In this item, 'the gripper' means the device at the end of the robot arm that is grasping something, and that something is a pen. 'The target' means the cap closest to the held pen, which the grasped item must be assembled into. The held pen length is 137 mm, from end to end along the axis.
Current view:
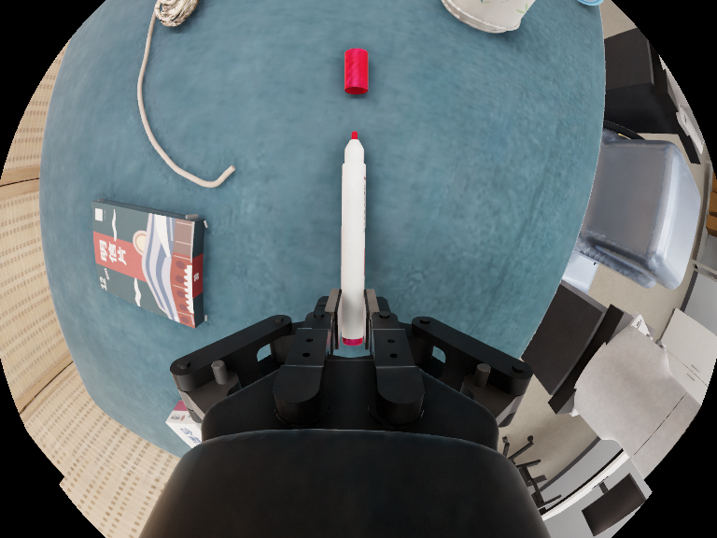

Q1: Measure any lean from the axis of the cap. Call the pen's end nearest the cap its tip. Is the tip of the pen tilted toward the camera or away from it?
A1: away

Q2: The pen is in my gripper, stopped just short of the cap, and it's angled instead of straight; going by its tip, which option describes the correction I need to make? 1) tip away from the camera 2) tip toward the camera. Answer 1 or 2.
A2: 2

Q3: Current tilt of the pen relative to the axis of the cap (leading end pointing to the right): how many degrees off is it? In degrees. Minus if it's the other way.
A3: +1

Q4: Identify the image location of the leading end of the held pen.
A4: (354, 131)

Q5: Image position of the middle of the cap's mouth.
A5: (356, 90)

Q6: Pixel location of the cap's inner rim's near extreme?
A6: (356, 87)

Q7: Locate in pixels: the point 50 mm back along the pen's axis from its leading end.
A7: (353, 205)

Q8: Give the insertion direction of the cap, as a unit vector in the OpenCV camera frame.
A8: [0.00, -0.94, -0.34]

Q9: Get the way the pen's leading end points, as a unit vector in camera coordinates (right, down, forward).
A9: [0.01, -1.00, -0.07]

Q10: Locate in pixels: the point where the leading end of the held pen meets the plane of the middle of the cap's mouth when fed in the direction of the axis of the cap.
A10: (354, 89)
